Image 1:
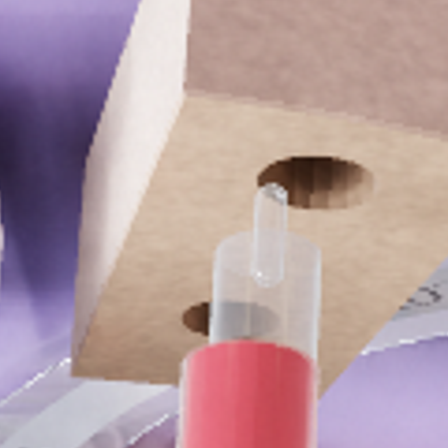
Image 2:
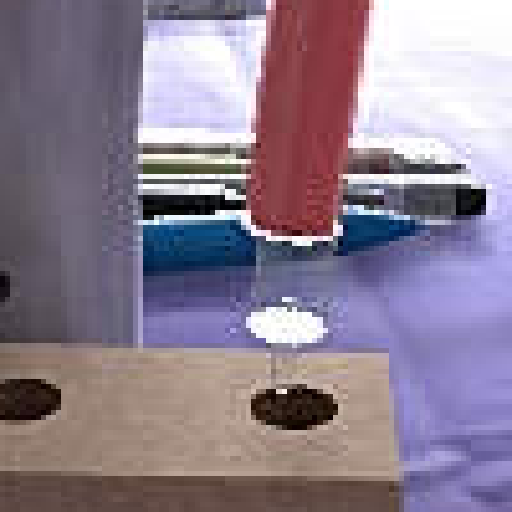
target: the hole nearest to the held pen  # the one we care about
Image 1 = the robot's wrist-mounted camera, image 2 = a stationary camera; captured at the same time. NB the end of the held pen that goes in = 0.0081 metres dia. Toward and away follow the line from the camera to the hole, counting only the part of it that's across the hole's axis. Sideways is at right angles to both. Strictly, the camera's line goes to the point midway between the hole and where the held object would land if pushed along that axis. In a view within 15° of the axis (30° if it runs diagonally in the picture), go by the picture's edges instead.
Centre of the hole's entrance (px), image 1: x=318, y=183
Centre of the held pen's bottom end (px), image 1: x=272, y=186
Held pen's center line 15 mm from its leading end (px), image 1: x=265, y=327
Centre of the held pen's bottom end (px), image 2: x=280, y=390
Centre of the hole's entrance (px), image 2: x=293, y=406
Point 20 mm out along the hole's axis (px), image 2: x=298, y=230
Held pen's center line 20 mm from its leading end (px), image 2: x=299, y=215
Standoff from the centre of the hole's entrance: 0.1 mm
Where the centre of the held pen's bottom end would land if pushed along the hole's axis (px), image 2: x=280, y=391
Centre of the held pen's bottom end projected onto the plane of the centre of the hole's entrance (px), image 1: x=272, y=185

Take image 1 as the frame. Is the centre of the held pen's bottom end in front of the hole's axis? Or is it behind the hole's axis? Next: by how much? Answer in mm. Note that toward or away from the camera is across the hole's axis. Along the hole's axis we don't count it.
0.6 mm behind

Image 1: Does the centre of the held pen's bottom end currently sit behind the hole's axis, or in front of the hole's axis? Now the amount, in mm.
0.6 mm behind

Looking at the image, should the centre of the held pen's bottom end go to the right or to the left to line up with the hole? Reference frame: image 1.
Right

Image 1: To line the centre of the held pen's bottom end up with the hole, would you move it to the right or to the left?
Right

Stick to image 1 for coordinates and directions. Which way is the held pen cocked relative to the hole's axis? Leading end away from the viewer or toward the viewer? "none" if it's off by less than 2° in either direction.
Away
